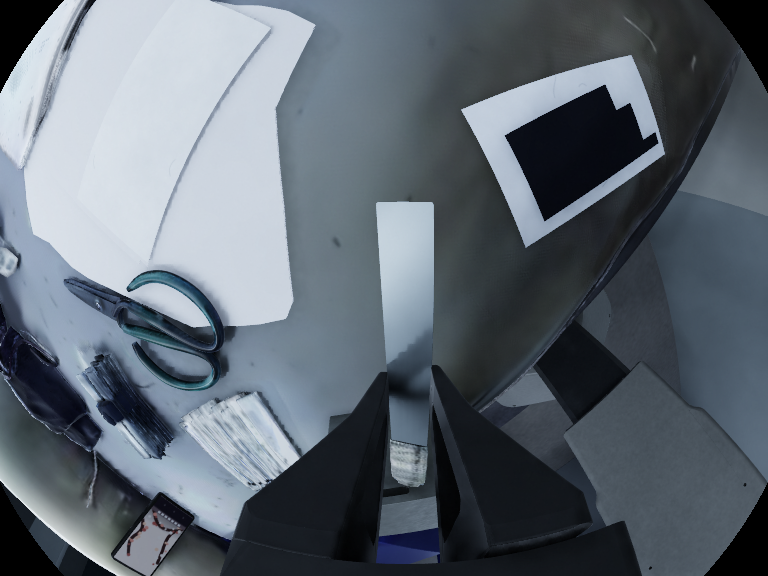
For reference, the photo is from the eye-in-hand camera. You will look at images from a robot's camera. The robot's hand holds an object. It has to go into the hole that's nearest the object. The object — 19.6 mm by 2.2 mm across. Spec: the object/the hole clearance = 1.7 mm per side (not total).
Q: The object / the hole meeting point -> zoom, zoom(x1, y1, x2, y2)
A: zoom(320, 390, 460, 530)
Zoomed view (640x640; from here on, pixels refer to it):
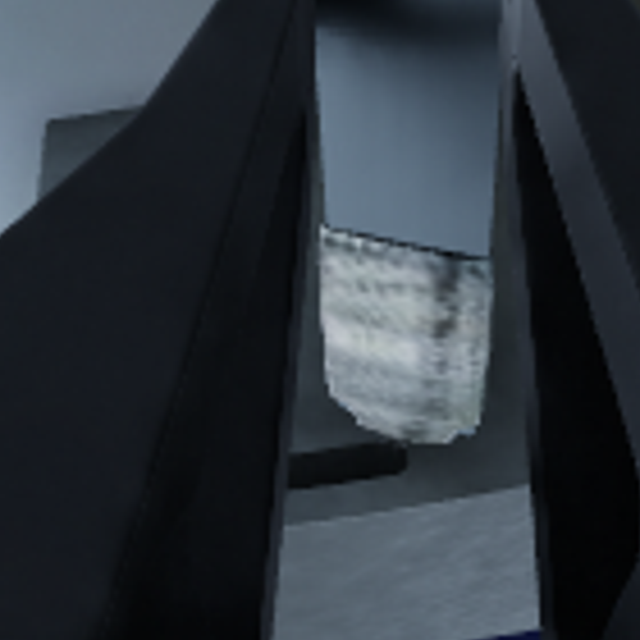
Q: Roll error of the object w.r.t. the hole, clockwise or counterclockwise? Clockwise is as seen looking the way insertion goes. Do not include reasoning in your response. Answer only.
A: Clockwise
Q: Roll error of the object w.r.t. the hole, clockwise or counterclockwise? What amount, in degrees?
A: 22° clockwise
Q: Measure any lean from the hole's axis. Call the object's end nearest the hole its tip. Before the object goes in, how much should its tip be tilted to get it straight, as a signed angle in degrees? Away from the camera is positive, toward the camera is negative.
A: -3°
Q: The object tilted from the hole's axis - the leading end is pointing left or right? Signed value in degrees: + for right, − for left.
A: -9
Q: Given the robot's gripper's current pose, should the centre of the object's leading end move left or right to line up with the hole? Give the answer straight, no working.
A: Left
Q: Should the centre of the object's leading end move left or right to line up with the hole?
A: Left
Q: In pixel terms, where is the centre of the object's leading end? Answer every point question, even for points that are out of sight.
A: x=404, y=433
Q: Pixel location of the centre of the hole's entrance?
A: x=318, y=468
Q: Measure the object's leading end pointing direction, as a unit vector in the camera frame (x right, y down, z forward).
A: [0.05, 0.91, 0.40]
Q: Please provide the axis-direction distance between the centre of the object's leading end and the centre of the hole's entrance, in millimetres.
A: 3.1
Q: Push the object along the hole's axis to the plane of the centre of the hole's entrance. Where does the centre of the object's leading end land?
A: x=408, y=443
